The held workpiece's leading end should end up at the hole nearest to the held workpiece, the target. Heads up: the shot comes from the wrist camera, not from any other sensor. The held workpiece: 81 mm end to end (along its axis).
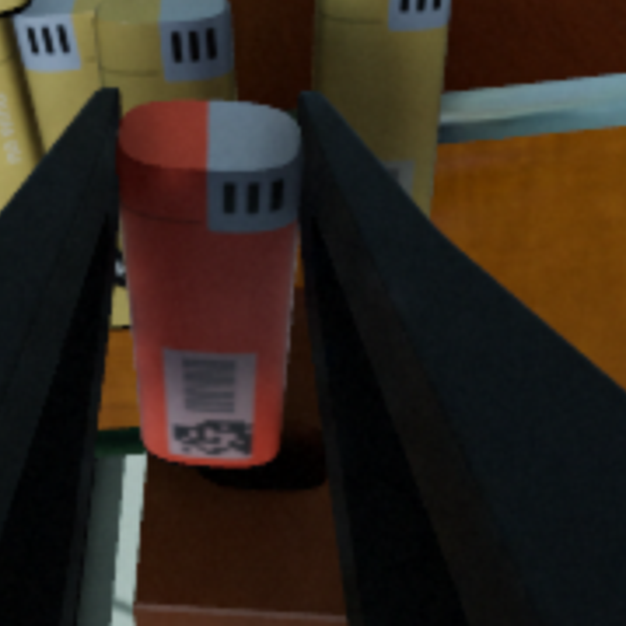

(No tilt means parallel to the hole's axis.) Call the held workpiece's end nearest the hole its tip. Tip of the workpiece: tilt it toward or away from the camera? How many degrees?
Toward, 10.2°
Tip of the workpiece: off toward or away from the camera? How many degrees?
Away, 10.2°
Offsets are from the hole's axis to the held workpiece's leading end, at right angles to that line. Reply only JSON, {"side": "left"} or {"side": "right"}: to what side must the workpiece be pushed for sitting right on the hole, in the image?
{"side": "right"}
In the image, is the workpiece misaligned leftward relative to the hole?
Yes
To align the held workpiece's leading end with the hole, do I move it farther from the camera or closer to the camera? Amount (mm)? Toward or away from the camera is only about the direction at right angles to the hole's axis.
3.0 mm farther
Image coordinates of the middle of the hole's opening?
(261, 452)
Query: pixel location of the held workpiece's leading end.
(210, 431)
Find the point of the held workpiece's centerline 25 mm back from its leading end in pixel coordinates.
(210, 358)
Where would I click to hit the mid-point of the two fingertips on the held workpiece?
(208, 125)
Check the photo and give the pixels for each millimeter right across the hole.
5.4
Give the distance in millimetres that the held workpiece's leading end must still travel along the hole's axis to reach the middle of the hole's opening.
10.0 mm
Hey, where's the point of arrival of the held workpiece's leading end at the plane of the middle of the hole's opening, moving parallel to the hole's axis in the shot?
(212, 468)
